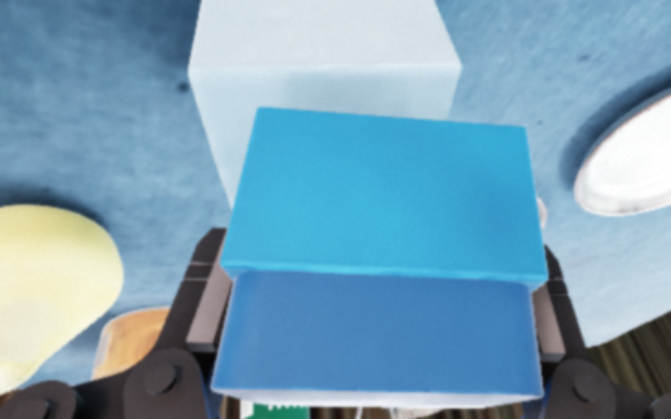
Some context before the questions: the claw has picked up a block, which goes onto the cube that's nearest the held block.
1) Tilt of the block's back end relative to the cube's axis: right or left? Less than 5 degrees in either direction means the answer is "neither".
Left
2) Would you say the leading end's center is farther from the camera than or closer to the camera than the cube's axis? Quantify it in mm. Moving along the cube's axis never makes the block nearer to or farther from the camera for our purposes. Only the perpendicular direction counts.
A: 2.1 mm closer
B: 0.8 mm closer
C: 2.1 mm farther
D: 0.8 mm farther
A
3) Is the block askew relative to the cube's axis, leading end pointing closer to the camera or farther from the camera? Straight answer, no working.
Closer
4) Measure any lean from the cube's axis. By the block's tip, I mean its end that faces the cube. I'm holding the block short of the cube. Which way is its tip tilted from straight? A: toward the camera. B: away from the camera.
A
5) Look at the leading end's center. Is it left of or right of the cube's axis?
Right
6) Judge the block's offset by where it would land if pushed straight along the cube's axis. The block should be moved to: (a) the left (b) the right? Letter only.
a
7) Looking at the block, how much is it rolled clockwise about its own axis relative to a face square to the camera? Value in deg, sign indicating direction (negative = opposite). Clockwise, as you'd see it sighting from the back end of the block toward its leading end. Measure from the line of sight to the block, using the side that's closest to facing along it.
3
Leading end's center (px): (386, 180)
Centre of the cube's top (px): (333, 160)
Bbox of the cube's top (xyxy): [185, 69, 460, 230]
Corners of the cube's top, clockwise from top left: (185, 77), (460, 69), (422, 211), (236, 230)
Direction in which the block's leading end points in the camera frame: [0.01, -0.85, 0.53]
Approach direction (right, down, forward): [-0.19, -0.77, 0.61]
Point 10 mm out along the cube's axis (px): (336, 187)
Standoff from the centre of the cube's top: 11.7 mm
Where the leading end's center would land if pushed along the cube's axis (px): (380, 149)
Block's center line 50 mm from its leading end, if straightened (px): (423, 364)
